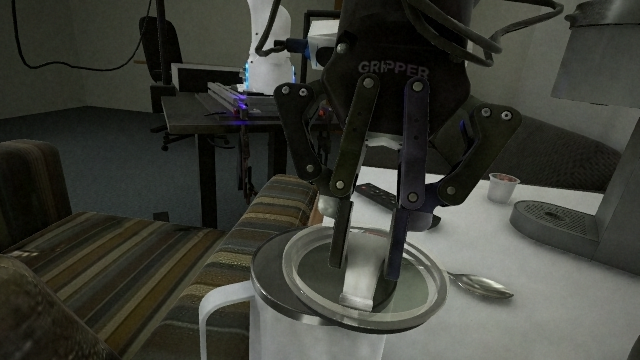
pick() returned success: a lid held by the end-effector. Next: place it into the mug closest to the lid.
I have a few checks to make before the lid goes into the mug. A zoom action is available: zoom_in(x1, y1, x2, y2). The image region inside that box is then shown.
zoom_in(160, 0, 520, 360)
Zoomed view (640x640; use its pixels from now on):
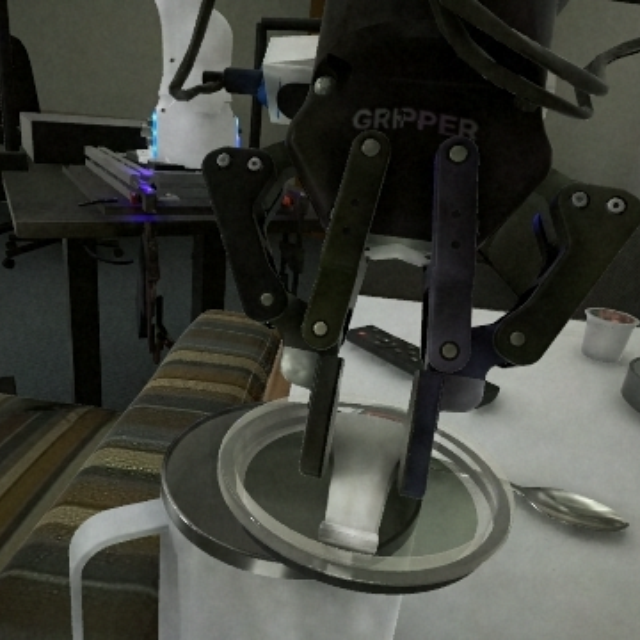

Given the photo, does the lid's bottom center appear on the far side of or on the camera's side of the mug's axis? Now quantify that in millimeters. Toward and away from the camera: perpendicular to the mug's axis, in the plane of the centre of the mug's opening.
Camera's side, 11.0 mm

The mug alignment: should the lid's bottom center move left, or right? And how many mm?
Left, 22.4 mm

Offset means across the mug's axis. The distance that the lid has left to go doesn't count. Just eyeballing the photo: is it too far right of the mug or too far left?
It's too far right.

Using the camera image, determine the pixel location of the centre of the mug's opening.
(293, 465)

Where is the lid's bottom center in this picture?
(358, 489)

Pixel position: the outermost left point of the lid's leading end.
(229, 467)

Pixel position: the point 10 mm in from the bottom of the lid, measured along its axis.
(363, 462)

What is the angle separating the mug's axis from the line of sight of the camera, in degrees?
55 deg

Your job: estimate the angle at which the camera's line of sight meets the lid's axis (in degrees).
54 deg

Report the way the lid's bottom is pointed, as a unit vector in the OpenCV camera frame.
[-0.09, 0.93, 0.34]

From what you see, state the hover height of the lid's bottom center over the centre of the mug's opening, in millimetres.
2.6 mm

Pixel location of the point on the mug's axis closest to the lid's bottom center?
(293, 458)

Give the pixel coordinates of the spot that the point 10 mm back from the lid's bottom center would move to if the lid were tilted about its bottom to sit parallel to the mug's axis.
(362, 463)
